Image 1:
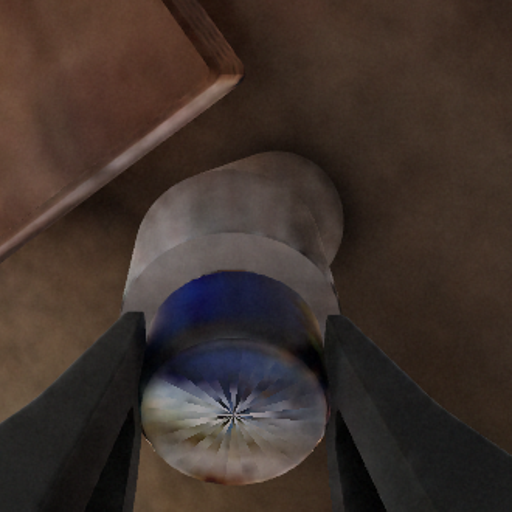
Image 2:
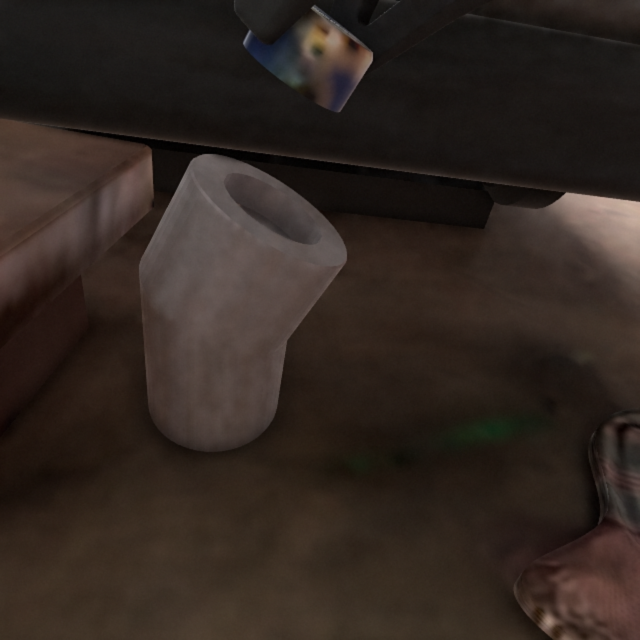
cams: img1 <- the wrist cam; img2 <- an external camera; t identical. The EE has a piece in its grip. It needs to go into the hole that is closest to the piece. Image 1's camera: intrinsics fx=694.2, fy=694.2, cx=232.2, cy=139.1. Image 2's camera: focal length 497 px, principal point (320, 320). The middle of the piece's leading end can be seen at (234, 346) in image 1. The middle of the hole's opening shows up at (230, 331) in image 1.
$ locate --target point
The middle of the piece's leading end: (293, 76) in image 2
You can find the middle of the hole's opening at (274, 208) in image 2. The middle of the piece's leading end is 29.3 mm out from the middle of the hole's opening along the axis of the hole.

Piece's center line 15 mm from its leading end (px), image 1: (234, 409)
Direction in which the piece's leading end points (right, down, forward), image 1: [0.00, -0.36, 0.93]
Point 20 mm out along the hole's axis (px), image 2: (314, 145)
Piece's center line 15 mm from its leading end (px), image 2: (325, 21)
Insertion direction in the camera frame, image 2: [-0.55, 0.71, 0.45]
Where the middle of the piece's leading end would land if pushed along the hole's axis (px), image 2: (240, 170)
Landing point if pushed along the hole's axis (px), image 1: (231, 260)
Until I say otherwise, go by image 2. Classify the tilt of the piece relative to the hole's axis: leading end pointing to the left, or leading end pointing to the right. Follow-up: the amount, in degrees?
0 degrees
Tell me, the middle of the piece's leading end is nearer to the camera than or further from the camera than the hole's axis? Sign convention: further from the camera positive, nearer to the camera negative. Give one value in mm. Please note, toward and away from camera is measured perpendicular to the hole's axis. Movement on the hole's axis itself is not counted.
11.5
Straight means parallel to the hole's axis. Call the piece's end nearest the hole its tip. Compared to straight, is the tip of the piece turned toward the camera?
No
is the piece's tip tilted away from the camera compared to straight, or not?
yes
